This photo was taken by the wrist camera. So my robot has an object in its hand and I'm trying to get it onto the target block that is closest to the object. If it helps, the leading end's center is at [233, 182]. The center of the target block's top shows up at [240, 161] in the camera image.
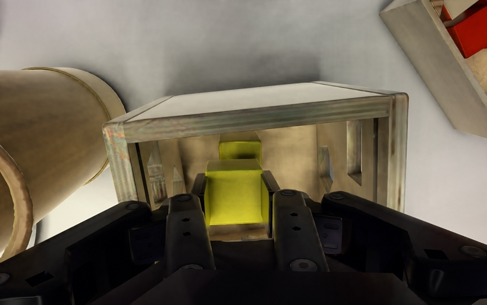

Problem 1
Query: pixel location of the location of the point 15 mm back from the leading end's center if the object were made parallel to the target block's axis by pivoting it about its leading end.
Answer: [233, 192]

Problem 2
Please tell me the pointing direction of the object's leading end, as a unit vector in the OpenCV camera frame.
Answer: [-0.07, -0.18, 0.98]

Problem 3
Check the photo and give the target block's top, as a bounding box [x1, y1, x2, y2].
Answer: [218, 140, 262, 182]

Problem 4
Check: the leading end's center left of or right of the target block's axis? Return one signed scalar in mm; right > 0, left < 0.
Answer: -6

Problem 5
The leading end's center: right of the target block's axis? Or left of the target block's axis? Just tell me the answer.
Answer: left

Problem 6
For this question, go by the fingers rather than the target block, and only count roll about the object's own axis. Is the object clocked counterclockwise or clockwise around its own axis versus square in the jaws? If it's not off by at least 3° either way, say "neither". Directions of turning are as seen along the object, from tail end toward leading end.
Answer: neither

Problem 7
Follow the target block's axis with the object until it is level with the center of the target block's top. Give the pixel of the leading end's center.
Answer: [232, 168]

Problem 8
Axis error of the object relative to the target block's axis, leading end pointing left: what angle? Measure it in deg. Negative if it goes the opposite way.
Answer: 1

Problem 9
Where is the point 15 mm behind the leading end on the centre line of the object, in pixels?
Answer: [233, 190]

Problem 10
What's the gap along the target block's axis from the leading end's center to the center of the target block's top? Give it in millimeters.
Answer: 28 mm

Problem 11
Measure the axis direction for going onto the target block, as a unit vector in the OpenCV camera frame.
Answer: [-0.05, -0.26, 0.96]

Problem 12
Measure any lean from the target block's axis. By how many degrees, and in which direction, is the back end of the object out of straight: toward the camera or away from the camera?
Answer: 4°, toward the camera

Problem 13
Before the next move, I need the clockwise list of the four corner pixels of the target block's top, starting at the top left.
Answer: [218, 142], [261, 140], [262, 180], [220, 182]

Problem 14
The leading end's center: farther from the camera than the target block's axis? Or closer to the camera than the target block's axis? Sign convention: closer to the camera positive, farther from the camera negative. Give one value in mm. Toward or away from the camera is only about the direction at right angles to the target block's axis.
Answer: -4

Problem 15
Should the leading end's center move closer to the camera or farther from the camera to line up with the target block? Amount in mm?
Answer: 4 mm closer
